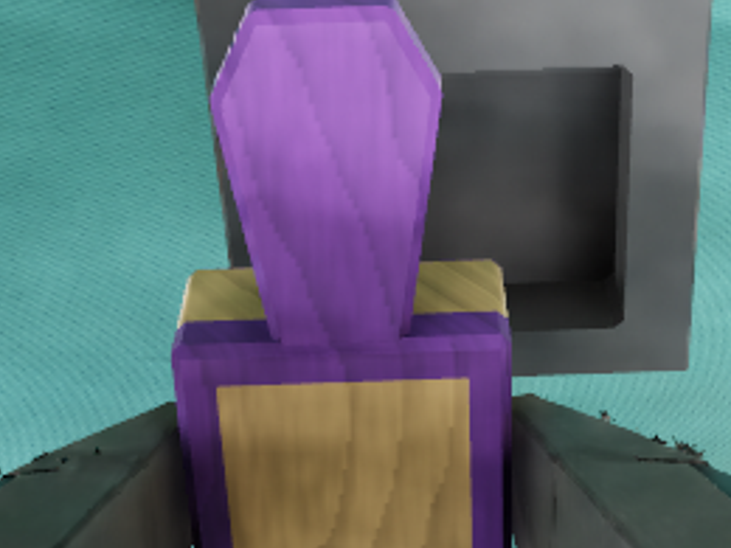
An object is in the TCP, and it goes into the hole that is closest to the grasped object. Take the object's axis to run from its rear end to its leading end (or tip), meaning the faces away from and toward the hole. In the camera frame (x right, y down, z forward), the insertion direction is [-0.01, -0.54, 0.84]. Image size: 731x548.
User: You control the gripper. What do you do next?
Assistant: Swing the object's rear end 6 degrees to the far side, pivoting on its leading end. Move the object 12.9 mm right and 10.3 mm to the near side. Then slide it straight in.
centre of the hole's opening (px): (470, 209)
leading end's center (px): (351, 389)
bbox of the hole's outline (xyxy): [299, 65, 633, 339]
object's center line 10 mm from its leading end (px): (349, 447)
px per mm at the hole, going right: 9.0
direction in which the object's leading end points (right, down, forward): [-0.02, -0.44, 0.90]
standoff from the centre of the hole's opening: 18.1 mm
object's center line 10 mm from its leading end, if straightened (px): (349, 455)
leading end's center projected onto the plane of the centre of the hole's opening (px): (356, 285)
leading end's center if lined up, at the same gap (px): (476, 310)
